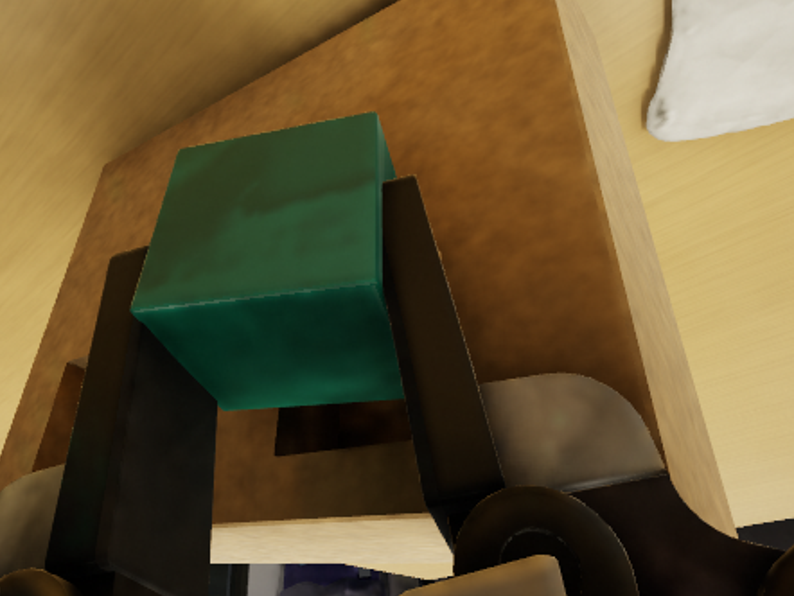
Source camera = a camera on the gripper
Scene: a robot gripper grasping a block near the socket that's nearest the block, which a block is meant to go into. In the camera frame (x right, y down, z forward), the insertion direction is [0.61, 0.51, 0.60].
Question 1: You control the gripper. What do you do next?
Tilt the block's tail end 16° down in the image and 13° away from the camera, pivoting on its leading end. Twist it 3° clockwise, as seen from its tail end. Shift the block 1.4 mm down in the image and 2.7 mm towards the camera. Then slide it straight in.
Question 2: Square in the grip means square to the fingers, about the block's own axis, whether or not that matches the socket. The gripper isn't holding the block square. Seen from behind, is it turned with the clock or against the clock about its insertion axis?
It's turned with the clock.
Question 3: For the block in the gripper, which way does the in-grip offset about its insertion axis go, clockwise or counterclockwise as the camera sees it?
clockwise
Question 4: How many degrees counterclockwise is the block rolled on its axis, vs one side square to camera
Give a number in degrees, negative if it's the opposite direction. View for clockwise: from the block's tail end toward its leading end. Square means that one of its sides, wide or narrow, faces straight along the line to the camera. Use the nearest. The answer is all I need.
-28
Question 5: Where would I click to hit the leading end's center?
(324, 320)
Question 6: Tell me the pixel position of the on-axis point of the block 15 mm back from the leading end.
(292, 262)
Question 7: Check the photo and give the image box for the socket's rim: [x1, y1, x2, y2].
[273, 249, 449, 457]
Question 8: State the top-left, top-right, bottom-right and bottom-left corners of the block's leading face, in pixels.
(247, 260), (415, 237), (424, 399), (222, 412)
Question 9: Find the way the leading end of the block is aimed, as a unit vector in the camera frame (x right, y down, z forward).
[0.30, 0.66, 0.69]
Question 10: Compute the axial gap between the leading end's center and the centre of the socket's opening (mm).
7.2
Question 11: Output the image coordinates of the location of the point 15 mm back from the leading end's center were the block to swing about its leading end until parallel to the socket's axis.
(258, 277)
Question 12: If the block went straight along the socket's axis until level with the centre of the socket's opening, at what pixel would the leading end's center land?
(351, 337)
